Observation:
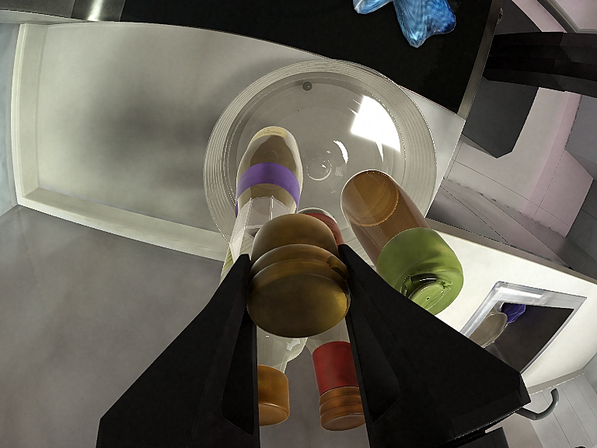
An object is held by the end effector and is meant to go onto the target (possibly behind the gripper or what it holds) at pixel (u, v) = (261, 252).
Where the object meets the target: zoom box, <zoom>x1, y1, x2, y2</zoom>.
<zoom>140, 120, 390, 370</zoom>
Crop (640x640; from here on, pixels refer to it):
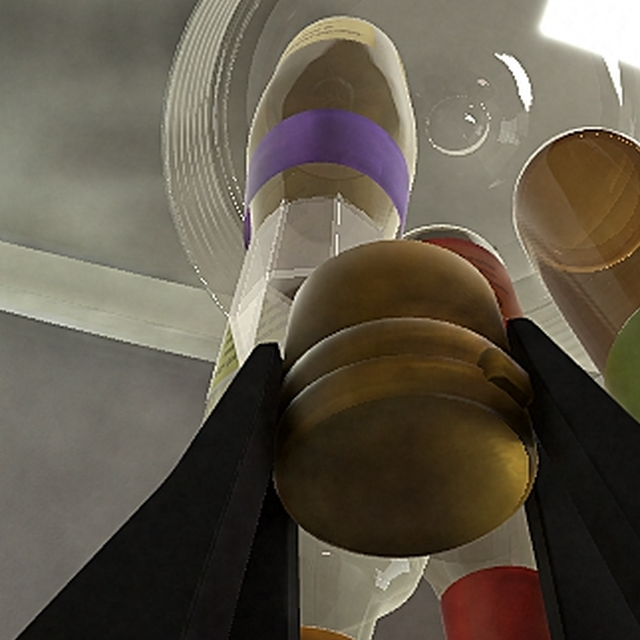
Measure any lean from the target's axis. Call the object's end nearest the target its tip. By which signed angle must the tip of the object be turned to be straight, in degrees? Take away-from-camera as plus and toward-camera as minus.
+4°
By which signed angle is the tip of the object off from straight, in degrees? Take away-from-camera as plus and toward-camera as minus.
-4°
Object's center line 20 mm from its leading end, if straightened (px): x=400, y=408
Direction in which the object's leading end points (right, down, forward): [-0.06, -0.53, 0.85]
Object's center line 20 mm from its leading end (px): x=401, y=415
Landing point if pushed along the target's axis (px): x=393, y=317
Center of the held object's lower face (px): x=394, y=328
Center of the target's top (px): x=311, y=338
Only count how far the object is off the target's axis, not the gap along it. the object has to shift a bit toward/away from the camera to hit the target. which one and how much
away, 4.5 mm
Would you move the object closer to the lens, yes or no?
No
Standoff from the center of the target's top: 0.0036 m
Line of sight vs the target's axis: 34 degrees
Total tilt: 4 degrees
